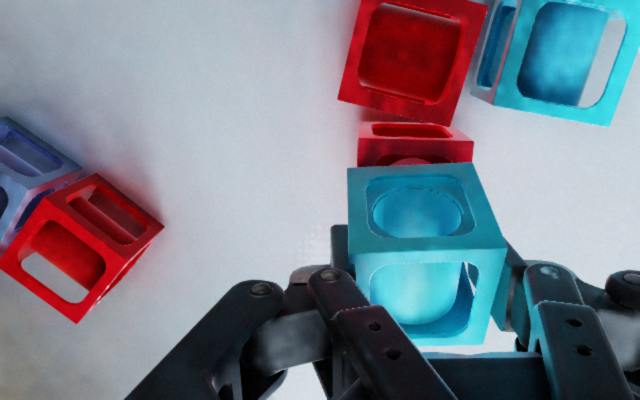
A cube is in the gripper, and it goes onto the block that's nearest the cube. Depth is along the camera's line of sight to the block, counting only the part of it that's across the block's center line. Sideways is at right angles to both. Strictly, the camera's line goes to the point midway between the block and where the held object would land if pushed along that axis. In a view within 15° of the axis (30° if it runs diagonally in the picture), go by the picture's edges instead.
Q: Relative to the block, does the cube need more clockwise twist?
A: Yes.
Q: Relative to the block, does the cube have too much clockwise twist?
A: No.
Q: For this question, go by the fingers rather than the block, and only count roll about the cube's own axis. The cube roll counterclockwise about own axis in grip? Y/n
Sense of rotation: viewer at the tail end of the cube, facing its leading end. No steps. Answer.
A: Yes
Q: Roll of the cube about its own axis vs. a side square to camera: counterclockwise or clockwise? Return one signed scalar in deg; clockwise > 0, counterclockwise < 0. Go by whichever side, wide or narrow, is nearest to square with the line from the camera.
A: 13
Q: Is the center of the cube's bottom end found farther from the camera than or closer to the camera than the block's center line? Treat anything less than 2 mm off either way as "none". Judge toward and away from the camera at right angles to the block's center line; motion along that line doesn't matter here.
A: Farther
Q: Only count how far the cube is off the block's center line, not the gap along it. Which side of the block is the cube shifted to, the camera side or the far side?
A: The far side, 2.7 mm.
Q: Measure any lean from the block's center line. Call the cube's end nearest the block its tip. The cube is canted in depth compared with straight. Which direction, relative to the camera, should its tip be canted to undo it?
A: Away from the camera
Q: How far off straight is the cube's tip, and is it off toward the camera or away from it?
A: 19°, toward the camera
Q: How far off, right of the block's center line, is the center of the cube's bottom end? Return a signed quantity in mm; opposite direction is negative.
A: -4.8
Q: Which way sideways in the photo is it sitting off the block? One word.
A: left
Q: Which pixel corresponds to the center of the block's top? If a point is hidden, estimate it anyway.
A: [412, 194]
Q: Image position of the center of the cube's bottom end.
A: [405, 213]
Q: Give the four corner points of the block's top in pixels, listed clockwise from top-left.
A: [357, 138], [475, 139], [464, 247], [355, 245]
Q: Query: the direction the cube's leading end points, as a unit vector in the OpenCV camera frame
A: [0.00, -0.60, 0.80]
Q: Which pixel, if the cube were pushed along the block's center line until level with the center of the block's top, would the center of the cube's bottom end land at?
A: [403, 204]
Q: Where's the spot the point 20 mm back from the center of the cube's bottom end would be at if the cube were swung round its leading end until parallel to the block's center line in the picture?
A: [411, 232]
